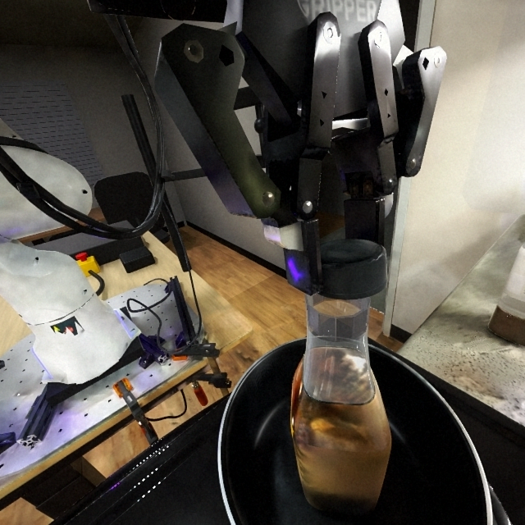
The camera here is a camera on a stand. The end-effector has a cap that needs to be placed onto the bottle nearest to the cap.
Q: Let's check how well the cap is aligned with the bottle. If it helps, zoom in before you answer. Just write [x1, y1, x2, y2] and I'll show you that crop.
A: [290, 230, 430, 370]
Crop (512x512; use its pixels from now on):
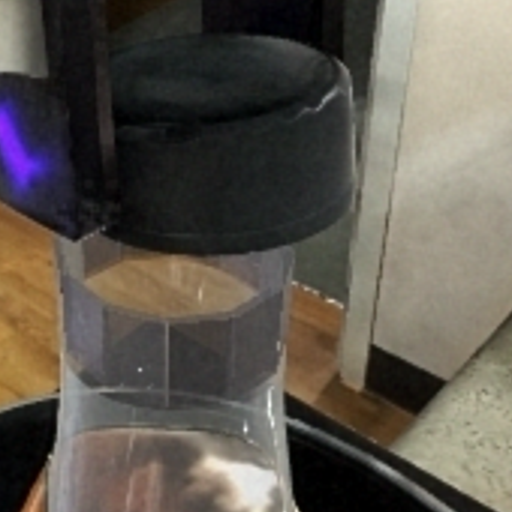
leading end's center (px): [206, 191]
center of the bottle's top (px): [168, 245]
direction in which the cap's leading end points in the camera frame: [0.20, 0.91, 0.36]
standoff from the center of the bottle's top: 6.0 mm
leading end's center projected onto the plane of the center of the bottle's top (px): [205, 223]

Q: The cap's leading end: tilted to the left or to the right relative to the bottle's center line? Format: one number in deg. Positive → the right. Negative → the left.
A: +5

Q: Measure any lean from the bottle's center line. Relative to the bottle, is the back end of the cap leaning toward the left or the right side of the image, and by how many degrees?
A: Toward the left side, 5 degrees

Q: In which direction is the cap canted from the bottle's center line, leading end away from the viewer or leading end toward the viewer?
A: toward

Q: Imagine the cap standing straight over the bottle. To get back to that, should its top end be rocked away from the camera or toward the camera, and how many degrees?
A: Toward the camera, 6 degrees.

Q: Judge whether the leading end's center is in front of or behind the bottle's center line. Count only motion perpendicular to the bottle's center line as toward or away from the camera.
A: behind

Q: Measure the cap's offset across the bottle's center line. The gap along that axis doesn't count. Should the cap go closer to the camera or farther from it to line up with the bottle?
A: Closer
